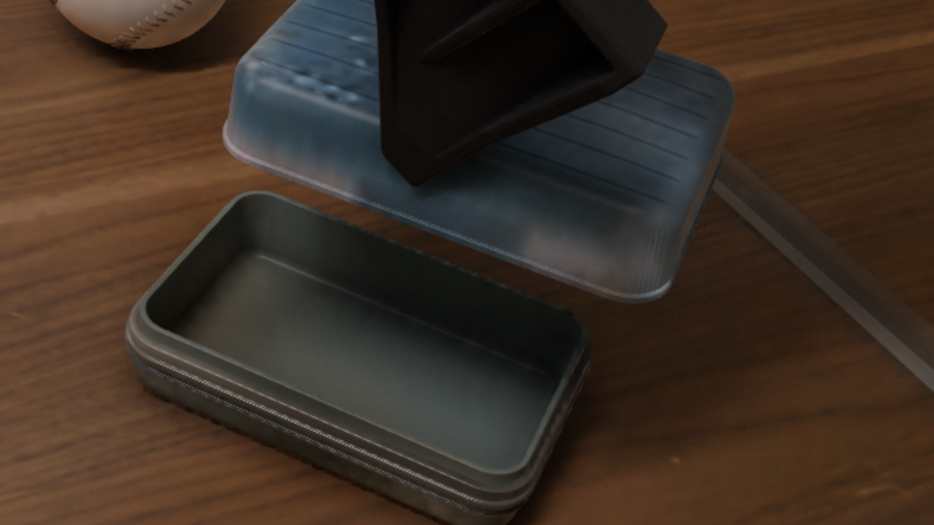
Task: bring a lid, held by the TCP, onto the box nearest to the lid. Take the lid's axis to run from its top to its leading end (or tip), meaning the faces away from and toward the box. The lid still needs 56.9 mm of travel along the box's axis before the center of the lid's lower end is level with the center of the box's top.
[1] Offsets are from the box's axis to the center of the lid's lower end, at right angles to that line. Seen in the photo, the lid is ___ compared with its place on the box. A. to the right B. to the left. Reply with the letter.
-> A
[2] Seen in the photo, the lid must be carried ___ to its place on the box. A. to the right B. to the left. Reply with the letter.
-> B
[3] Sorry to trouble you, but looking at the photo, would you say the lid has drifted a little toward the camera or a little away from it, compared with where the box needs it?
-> away
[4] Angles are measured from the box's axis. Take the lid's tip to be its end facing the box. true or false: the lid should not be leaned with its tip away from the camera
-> true
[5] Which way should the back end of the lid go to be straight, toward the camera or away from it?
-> Away from the camera, by 3°.
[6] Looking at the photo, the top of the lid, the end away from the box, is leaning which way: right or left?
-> left
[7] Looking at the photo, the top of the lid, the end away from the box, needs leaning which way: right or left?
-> right
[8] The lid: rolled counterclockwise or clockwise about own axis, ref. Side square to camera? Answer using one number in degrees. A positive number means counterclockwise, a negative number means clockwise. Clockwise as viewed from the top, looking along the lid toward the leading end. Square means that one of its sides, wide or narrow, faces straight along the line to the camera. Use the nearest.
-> -13
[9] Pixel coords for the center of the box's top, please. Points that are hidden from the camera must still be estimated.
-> (369,318)
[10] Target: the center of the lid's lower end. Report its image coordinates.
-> (477,146)
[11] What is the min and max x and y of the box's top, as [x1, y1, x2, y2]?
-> [123, 180, 597, 487]
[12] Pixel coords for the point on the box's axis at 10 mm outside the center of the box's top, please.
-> (375,292)
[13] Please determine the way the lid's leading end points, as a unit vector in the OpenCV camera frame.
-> [-0.11, 0.73, 0.68]
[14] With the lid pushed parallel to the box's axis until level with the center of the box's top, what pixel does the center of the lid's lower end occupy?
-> (435,307)
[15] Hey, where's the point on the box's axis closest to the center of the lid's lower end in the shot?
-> (404,155)
